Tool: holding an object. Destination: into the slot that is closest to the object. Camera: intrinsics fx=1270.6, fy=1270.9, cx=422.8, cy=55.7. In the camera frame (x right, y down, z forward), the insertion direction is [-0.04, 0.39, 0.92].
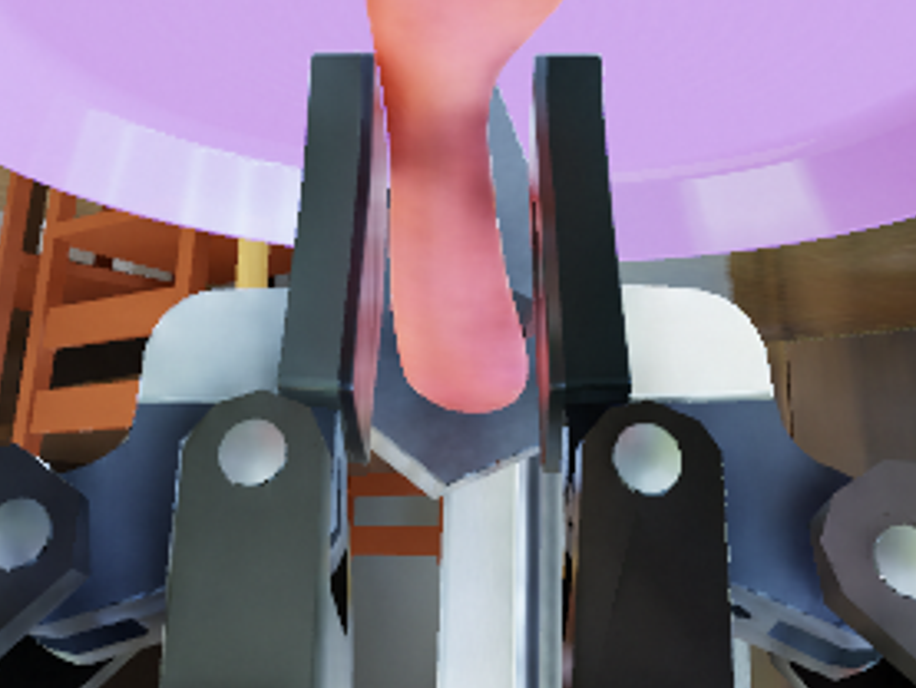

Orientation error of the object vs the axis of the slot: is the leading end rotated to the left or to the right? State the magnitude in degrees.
Right, 5 degrees
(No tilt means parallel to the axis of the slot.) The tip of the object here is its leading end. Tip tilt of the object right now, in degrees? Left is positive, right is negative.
-5°
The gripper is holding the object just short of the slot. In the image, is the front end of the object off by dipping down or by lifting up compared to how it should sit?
down
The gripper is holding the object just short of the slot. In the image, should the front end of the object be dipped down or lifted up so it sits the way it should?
up
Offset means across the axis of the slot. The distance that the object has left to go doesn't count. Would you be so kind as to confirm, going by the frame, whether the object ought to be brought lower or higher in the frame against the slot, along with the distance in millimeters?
Higher, 16 mm
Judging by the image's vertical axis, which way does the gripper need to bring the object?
Up
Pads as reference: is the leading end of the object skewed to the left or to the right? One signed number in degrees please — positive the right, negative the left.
0
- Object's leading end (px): (466, 406)
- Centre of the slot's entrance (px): (464, 309)
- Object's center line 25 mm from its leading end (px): (464, 340)
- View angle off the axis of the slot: 12 degrees
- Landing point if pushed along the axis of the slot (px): (466, 407)
